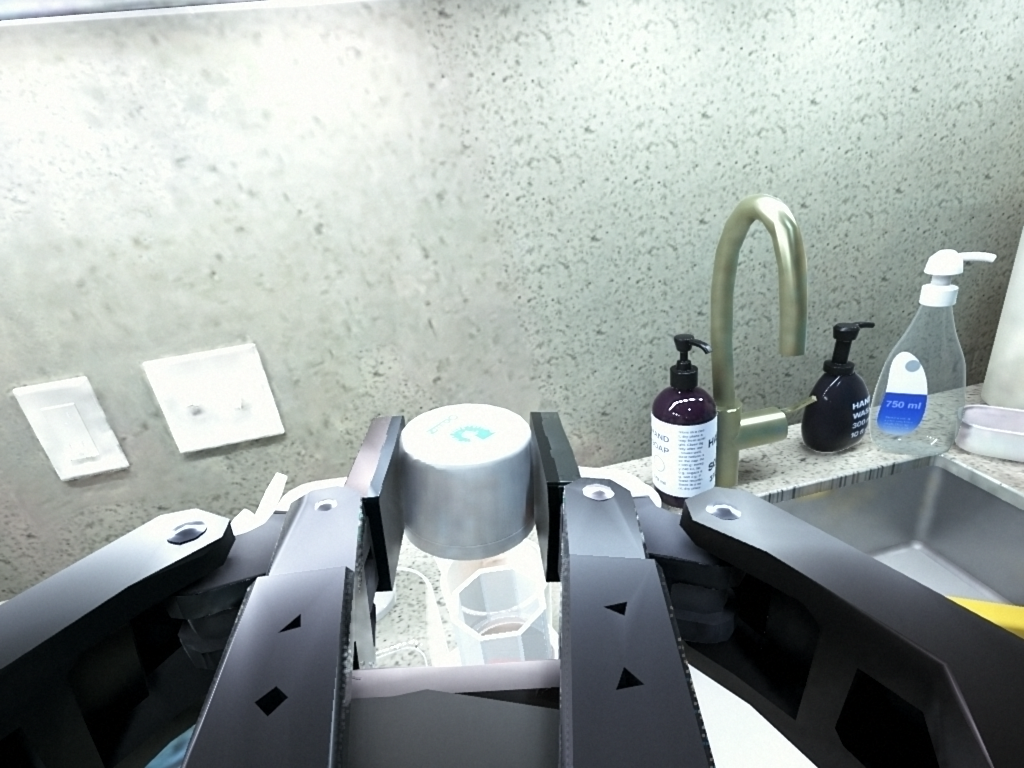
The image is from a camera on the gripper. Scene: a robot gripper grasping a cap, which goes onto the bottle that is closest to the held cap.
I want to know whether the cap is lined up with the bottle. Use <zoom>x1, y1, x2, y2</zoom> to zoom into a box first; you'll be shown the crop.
<zoom>230, 380, 600, 750</zoom>
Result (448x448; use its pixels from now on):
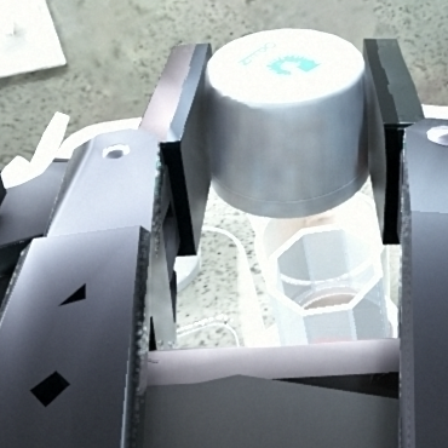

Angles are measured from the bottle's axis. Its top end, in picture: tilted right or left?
right

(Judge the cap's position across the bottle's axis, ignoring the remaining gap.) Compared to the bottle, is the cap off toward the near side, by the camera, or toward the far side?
Toward the near side, 3.8 mm.

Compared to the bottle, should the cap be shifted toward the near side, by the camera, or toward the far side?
Toward the far side, 3.8 mm.

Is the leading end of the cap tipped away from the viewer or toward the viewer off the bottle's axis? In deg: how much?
Away, 1°

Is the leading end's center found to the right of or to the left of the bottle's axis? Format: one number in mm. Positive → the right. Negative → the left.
-3.3
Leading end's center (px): (290, 162)
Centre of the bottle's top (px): (324, 266)
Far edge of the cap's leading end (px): (283, 118)
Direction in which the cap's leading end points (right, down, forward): [0.01, 0.92, 0.39]
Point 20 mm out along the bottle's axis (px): (312, 196)
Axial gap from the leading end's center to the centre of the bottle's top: 32.3 mm
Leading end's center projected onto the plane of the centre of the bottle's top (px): (312, 282)
